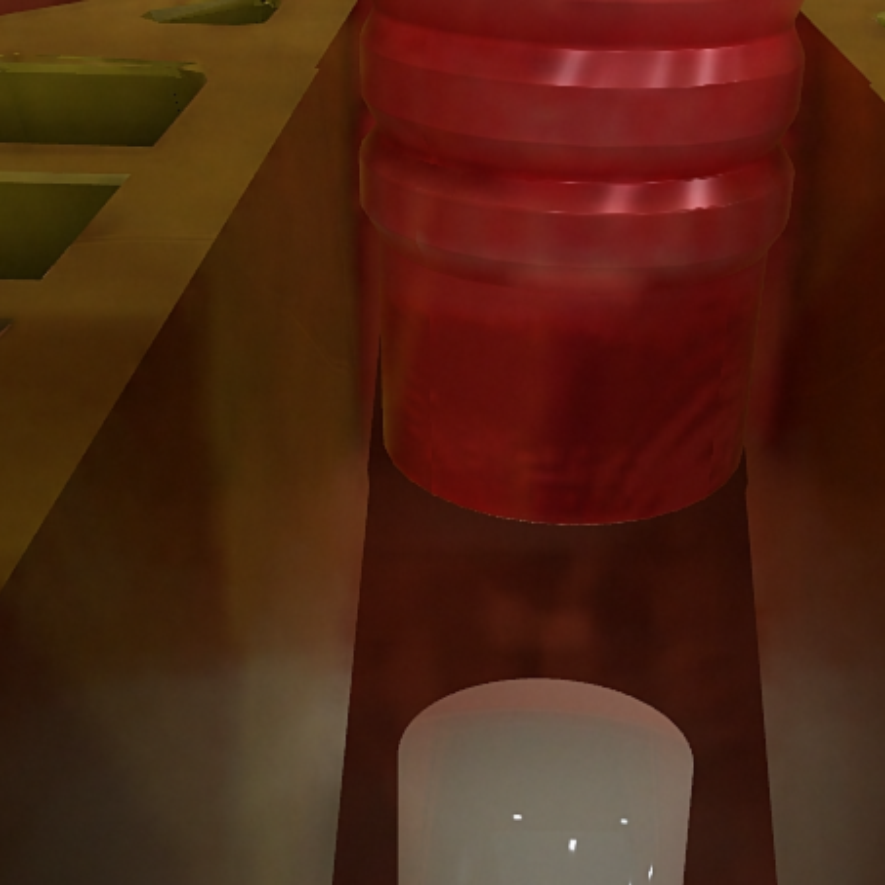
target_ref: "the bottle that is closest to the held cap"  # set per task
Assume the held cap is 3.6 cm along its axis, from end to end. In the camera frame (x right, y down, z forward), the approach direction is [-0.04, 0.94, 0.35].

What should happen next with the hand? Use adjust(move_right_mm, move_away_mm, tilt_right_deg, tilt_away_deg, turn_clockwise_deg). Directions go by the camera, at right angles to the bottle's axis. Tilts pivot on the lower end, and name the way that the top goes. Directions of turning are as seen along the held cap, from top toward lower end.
adjust(-0.1, -1.7, 0, 7, 0)
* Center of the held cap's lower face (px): x=562, y=442
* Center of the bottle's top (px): x=546, y=749
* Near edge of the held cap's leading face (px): x=558, y=533
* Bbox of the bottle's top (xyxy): [396, 675, 695, 841]
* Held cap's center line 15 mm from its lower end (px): x=574, y=189
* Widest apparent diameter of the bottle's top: 299 px
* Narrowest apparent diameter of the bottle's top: 166 px
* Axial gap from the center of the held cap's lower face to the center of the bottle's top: 19.8 mm
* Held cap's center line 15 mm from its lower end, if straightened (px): x=574, y=181
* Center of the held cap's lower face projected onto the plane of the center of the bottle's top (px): x=548, y=734
